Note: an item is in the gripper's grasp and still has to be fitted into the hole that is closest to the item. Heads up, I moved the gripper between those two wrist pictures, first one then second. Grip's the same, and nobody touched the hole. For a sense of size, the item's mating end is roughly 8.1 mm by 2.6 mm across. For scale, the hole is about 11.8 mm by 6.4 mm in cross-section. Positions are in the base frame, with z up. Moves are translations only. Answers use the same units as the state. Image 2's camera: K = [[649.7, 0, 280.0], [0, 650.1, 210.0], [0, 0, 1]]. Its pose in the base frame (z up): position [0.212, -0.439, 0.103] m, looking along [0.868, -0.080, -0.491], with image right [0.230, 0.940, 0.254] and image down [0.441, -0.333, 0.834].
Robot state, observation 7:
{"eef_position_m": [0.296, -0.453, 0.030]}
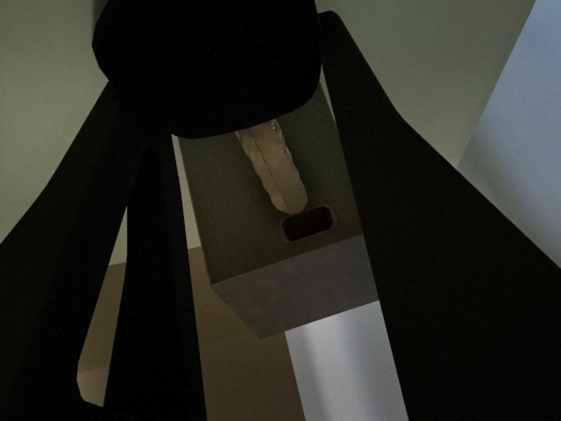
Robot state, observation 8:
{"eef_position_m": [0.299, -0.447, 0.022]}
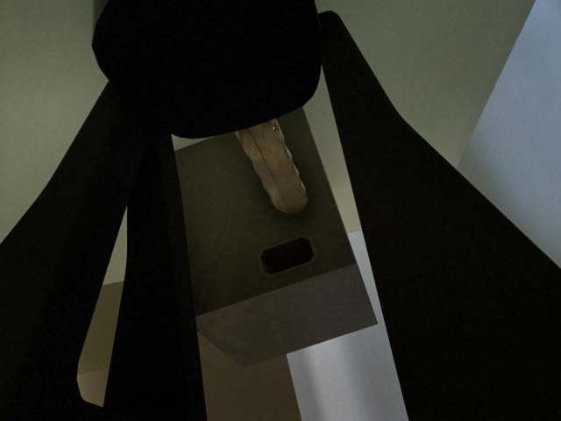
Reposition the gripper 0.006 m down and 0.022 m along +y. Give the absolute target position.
[0.299, -0.425, 0.016]
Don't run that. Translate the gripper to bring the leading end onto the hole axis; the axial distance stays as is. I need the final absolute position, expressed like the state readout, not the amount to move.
[0.299, -0.452, 0.031]
